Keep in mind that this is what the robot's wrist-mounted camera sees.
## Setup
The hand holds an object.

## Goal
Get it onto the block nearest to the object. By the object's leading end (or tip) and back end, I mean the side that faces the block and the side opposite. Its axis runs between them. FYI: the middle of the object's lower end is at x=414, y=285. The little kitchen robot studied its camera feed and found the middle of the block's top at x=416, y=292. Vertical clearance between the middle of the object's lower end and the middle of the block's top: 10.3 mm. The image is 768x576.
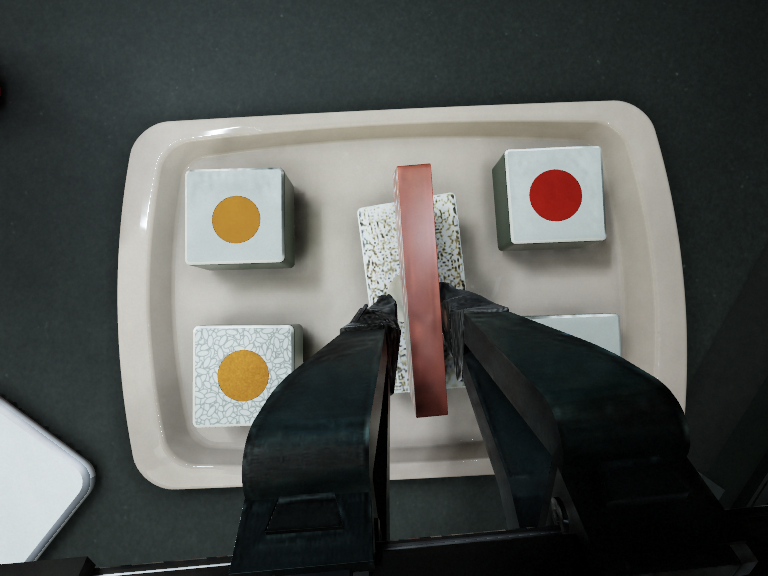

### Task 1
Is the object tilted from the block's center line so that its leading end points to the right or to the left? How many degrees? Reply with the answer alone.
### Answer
1.0° left
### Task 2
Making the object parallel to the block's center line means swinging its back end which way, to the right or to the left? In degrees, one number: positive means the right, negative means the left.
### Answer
-1.0
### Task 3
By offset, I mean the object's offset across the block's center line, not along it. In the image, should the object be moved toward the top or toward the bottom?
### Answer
Bottom
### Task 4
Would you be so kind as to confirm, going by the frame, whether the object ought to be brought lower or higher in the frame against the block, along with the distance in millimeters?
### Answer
Lower, 1.9 mm
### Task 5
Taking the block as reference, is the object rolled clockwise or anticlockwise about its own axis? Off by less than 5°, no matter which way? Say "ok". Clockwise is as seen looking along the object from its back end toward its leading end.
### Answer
ok
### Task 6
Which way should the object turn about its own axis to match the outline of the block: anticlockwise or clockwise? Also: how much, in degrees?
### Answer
0.9° anticlockwise
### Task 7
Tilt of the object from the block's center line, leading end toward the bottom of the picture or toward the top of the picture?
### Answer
up
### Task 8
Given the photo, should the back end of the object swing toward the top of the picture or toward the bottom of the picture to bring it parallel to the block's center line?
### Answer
up
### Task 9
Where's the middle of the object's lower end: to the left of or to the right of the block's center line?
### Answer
left
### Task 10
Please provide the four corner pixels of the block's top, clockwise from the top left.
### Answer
x=356, y=202, x=456, y=192, x=478, y=384, x=375, y=396
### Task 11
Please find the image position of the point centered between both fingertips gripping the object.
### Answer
x=418, y=297
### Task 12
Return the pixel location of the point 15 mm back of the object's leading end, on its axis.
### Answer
x=419, y=291
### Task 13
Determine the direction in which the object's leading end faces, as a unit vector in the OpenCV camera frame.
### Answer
[-0.03, -0.13, 0.99]
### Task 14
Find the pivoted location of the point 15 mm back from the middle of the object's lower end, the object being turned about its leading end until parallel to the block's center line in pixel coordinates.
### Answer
x=419, y=282
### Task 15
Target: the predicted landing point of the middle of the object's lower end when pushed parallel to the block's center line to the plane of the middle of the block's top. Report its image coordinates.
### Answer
x=412, y=287
